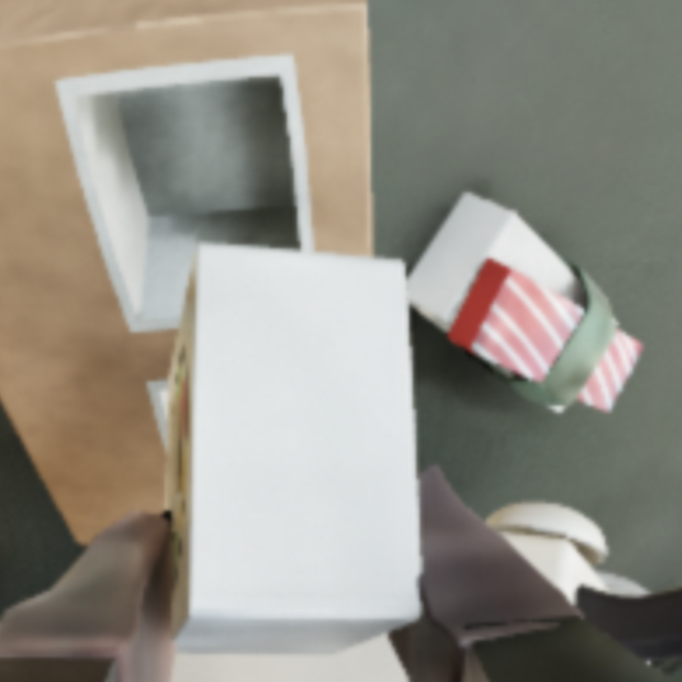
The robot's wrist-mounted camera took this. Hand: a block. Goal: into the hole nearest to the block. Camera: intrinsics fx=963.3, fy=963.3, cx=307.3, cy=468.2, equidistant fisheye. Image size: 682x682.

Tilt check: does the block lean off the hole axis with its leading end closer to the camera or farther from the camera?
closer
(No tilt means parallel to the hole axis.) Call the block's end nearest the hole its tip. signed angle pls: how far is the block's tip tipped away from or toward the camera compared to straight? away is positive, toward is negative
-16°
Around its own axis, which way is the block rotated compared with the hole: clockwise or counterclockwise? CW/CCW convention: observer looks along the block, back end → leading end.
clockwise
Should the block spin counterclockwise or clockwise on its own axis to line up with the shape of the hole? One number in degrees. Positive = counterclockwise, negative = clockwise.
15
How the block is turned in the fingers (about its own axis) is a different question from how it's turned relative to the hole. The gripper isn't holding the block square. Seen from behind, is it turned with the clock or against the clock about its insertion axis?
It's turned with the clock.
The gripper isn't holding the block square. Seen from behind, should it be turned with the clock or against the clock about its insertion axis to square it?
It should be turned against the clock.
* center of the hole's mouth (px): (199, 210)
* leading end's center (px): (271, 321)
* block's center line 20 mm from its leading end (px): (271, 485)
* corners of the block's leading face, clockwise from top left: (197, 235), (404, 254), (324, 383), (169, 374)
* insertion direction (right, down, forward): [-0.04, -0.84, 0.53]
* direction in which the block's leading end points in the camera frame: [-0.02, -0.96, 0.28]
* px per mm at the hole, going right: 7.6
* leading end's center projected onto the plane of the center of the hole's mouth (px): (269, 210)
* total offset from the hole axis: 9 mm
